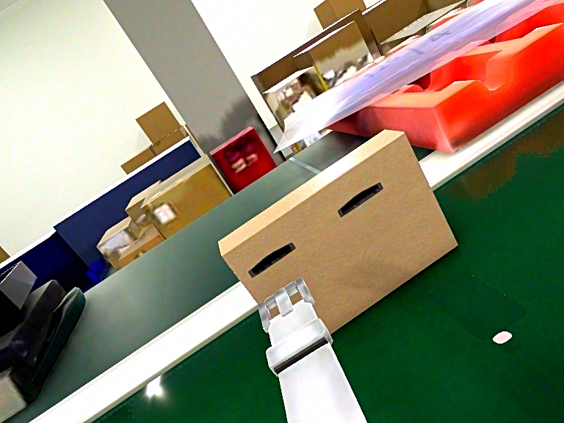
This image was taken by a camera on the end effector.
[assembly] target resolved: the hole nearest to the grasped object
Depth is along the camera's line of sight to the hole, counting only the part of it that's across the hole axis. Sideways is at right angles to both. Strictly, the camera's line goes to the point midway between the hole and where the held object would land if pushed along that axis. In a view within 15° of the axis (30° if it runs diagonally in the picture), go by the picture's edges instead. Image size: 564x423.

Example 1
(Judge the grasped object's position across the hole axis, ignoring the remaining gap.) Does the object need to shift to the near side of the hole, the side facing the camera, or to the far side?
far

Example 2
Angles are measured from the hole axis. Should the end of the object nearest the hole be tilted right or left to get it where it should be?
left

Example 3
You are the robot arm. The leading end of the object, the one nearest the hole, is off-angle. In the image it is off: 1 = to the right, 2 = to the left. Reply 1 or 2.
1

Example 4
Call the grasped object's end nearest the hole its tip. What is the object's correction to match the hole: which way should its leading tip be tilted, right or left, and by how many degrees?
Left, 6 degrees

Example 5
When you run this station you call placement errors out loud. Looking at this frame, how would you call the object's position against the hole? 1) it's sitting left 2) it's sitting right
1

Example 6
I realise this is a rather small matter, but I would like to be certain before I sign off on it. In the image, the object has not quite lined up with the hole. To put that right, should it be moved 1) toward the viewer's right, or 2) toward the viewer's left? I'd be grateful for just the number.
1

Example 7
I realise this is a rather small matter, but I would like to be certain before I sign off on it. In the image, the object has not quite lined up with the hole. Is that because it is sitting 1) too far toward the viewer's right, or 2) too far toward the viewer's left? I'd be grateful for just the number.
2
